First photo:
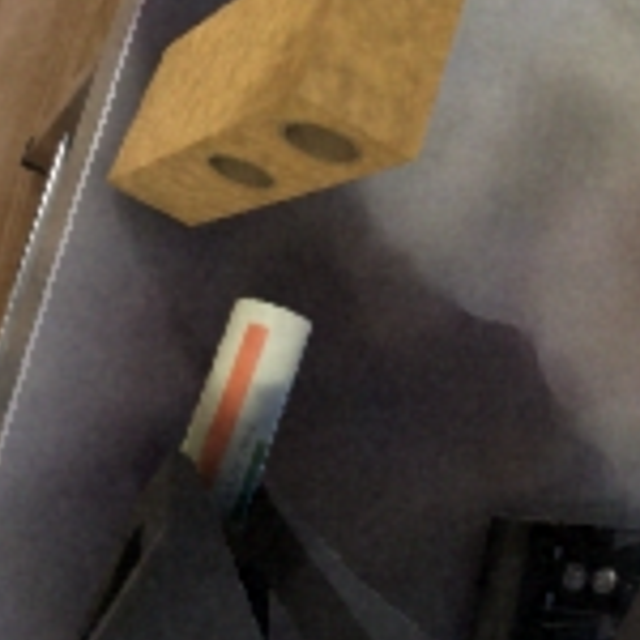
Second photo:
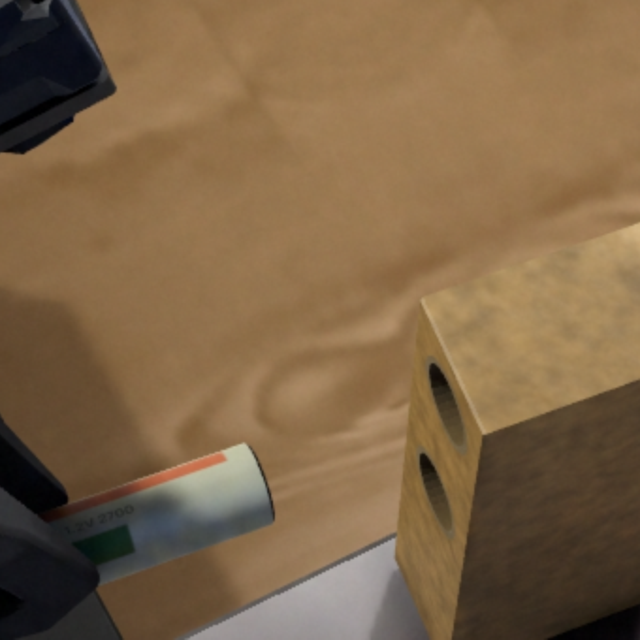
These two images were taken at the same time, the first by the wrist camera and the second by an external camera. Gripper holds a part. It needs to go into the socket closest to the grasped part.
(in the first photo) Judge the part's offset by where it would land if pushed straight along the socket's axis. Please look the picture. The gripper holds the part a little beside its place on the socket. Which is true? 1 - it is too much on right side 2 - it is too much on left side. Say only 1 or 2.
1

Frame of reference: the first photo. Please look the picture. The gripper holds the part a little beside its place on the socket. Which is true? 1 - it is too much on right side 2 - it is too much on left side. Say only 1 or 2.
1
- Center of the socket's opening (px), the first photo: (320, 143)
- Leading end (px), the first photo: (274, 310)
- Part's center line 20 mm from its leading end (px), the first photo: (238, 412)
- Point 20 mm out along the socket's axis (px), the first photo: (286, 236)
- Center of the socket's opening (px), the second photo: (446, 405)
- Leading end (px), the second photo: (261, 482)
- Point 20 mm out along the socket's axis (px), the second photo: (336, 444)
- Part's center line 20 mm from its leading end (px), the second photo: (146, 522)
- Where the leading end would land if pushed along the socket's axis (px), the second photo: (452, 414)
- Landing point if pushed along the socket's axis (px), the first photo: (333, 148)
